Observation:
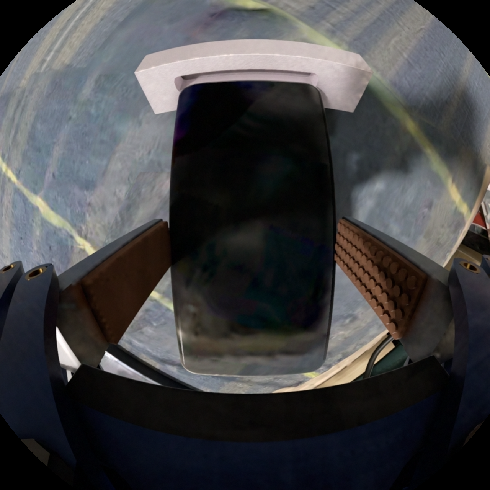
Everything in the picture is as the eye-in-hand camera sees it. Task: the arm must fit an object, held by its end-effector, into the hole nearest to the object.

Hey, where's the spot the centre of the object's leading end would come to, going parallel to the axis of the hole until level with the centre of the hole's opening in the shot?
(249, 81)

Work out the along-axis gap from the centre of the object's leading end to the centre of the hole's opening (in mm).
2 mm

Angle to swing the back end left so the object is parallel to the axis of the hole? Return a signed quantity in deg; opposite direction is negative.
-1

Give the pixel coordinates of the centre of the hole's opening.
(246, 77)

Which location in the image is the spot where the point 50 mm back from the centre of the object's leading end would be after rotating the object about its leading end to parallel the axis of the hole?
(253, 148)

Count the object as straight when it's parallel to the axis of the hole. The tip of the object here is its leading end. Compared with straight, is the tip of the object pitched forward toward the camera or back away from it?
The tip is pitched forward toward the camera.

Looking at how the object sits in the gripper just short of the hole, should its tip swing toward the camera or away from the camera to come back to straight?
Its tip should swing 14° away from the camera.

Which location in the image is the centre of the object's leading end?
(250, 83)

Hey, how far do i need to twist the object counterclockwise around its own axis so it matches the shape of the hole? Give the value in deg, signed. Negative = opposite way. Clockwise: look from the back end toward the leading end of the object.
0

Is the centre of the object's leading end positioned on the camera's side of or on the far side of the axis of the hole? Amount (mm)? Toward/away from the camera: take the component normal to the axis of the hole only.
far side, 3 mm

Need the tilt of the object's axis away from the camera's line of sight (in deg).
48 degrees

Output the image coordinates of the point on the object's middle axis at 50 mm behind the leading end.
(252, 161)
